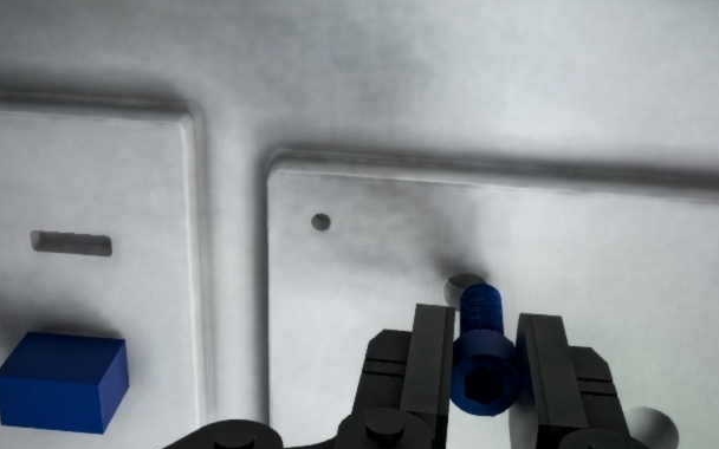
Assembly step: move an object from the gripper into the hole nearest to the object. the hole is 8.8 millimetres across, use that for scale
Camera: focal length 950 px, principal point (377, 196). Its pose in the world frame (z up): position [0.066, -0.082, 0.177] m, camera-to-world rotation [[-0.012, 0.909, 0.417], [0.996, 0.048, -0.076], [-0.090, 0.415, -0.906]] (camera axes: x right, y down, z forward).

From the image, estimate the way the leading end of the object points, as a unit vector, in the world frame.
[0.02, -0.01, -1.00]
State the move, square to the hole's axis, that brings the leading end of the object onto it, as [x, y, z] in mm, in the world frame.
[0.5, -2.8, 0.0]
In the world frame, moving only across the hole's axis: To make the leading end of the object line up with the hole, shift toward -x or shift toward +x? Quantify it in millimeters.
0.5 mm +x
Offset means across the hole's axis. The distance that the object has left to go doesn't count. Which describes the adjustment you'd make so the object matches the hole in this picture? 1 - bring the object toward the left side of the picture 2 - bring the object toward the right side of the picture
1
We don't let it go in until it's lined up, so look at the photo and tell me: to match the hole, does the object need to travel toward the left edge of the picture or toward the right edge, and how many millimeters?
Toward the left edge, 2.8 mm
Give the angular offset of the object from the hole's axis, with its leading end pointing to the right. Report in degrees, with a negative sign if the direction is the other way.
-0.4
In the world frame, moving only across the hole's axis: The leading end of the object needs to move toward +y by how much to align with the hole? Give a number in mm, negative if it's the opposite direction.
-2.8
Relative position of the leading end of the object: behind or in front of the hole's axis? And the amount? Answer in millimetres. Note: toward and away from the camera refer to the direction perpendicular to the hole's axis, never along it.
0.4 mm in front
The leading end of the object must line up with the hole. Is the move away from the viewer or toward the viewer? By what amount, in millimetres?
0.4 mm away
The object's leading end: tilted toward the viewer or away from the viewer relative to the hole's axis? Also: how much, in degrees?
1.2 deg away
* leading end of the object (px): (480, 301)
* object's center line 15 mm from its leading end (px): (482, 343)
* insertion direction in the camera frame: [0.09, -0.41, 0.91]
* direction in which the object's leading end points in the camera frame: [0.08, -0.40, 0.91]
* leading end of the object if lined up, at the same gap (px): (466, 303)
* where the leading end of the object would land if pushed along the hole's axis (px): (480, 291)
